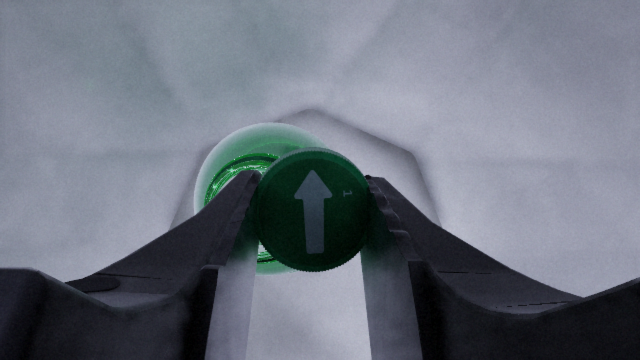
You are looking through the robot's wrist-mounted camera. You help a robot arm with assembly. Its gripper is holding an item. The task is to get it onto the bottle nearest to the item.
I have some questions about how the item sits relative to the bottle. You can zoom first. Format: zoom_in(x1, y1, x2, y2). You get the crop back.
zoom_in(170, 20, 480, 330)
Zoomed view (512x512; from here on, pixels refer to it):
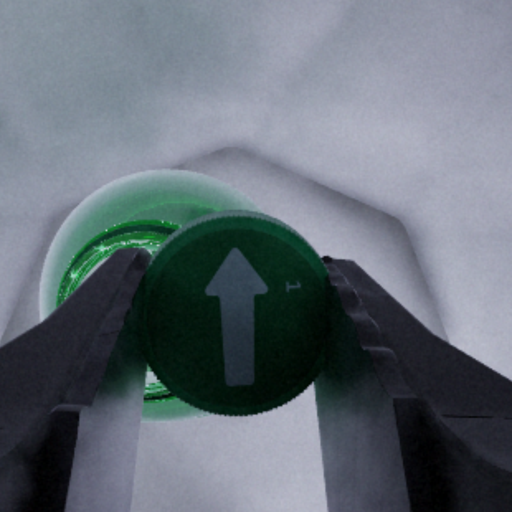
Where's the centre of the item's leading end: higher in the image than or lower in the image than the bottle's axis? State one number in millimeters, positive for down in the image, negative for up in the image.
-2.1
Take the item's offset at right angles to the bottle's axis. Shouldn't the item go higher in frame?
No
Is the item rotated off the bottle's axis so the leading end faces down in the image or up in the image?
up
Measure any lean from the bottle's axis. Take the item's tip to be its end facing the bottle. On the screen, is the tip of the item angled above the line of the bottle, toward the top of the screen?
Yes
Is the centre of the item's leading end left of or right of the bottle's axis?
right
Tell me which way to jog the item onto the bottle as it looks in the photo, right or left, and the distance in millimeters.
Left, 15.4 millimeters
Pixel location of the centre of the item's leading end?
(235, 305)
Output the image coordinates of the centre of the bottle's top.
(139, 316)
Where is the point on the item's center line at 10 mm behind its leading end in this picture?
(237, 315)
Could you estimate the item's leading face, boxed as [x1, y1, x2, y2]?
[139, 209, 330, 398]
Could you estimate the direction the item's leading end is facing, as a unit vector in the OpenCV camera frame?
[-0.03, -0.11, 0.99]
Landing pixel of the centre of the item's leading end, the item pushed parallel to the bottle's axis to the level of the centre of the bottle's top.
(235, 303)
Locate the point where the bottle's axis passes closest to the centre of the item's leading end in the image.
(137, 318)
